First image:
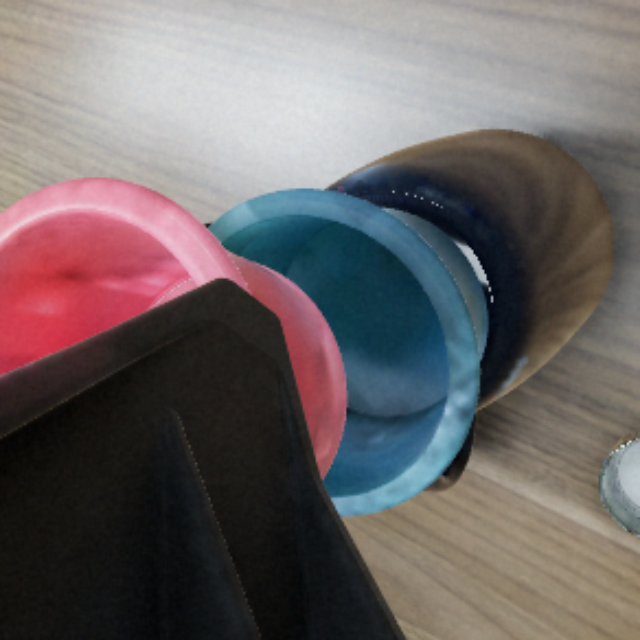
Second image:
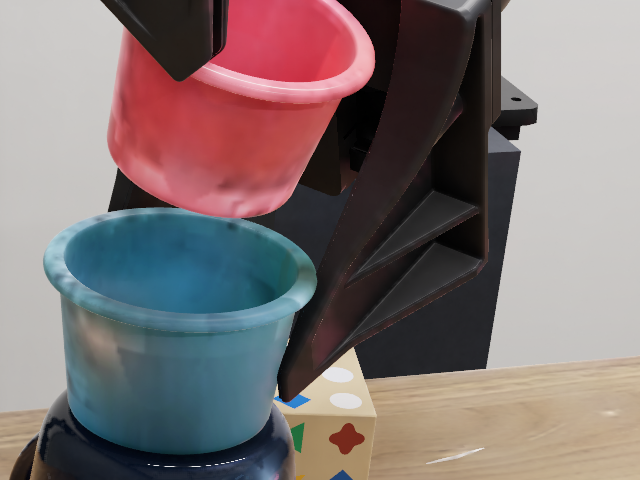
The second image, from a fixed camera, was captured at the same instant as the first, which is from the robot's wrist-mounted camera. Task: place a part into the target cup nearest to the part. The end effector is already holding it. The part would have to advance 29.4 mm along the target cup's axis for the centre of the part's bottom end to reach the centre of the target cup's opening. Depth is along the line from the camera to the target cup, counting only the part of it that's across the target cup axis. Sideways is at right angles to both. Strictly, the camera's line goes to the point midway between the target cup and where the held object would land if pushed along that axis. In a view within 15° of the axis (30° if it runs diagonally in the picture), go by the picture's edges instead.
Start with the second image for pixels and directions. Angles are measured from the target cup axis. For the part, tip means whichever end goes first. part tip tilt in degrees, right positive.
-11

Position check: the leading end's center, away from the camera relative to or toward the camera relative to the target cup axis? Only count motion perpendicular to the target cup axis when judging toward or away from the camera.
away

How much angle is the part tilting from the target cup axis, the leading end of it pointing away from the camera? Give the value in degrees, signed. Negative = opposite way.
10

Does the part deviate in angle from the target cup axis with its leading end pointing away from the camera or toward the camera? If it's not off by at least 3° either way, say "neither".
away
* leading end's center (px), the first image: (225, 394)
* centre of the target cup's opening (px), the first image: (302, 361)
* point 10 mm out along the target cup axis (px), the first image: (282, 373)
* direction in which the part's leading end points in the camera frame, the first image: [0.59, 0.00, 0.81]
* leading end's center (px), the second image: (200, 162)
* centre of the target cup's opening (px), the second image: (181, 260)
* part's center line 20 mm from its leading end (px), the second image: (220, 101)
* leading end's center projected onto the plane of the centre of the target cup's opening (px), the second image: (190, 259)
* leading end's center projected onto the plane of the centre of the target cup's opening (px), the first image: (291, 356)
